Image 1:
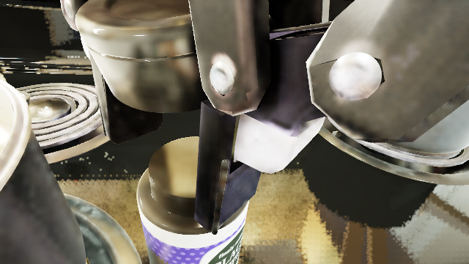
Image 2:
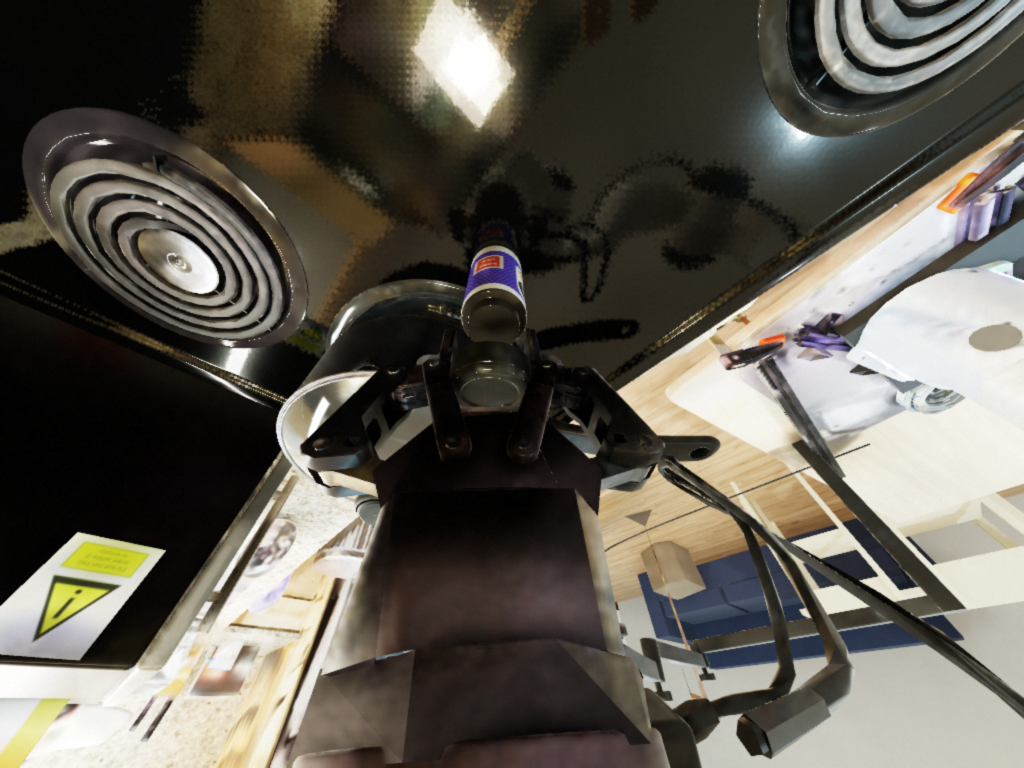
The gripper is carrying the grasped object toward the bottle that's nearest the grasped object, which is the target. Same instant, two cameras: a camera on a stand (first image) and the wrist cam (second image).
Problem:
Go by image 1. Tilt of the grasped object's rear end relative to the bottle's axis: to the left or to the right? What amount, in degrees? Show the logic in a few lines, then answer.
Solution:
Leading end at (189, 64)
10 mm back along its center line: (181, 28)
If it were straight, that would be at (189, 26)
The difference has a component of 7.8 px to the left
At about 3.93 px/mm, that's 7.8 / 3.93 = 2.0 mm
Its rear end leans asin(2.0 / 10) = 12° that way, so its leading end points to the right
Answer: left, 12°

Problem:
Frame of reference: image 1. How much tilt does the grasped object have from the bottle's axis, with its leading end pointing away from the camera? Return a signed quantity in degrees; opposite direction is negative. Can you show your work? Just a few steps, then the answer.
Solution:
If it were straight, the grasped object would be seen about 72° from end-on
It's seen about 62° from end-on
Its rear end leans 72 - 62 = 10° nearer to the camera, so its leading end points further from the camera
Answer: 10
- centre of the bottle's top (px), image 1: (195, 161)
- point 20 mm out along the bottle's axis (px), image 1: (196, 116)
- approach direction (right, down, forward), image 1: [-0.09, 0.83, 0.55]
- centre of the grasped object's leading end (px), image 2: (491, 366)
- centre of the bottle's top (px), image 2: (493, 329)
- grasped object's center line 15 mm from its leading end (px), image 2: (490, 389)
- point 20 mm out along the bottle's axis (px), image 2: (492, 346)
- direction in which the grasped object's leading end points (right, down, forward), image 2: [-0.01, -0.83, 0.56]
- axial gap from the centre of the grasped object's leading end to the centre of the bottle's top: 37.7 mm
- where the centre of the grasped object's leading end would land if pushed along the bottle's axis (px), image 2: (492, 331)
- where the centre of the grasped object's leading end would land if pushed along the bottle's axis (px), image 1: (190, 163)
